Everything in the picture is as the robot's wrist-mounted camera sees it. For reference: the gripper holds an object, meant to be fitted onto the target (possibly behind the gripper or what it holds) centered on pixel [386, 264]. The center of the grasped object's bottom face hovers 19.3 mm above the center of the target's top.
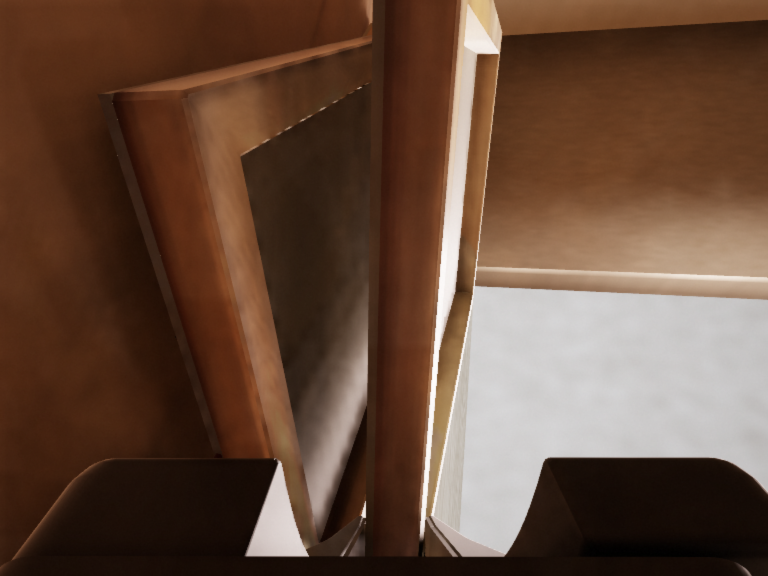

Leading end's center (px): x=437, y=247
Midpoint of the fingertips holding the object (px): x=391, y=528
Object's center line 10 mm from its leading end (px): x=461, y=249
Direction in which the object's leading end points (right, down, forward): [-0.97, -0.12, 0.21]
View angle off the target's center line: 78 degrees
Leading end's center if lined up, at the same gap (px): x=434, y=265
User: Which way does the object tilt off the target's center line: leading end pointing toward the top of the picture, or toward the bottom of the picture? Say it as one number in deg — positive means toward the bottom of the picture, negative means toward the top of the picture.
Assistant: -4
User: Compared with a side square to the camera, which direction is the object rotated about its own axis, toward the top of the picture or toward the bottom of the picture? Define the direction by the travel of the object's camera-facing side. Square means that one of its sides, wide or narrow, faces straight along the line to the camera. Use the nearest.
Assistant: Down
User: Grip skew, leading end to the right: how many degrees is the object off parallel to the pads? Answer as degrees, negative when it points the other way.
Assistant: -76
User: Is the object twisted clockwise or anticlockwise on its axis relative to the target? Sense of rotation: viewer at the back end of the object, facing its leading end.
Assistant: Clockwise
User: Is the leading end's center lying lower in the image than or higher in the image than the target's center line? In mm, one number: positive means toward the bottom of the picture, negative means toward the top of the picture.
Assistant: -7.7
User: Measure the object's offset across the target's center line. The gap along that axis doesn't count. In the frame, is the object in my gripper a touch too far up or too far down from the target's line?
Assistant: up
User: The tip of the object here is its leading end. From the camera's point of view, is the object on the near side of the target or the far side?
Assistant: The far side.
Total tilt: 4 degrees
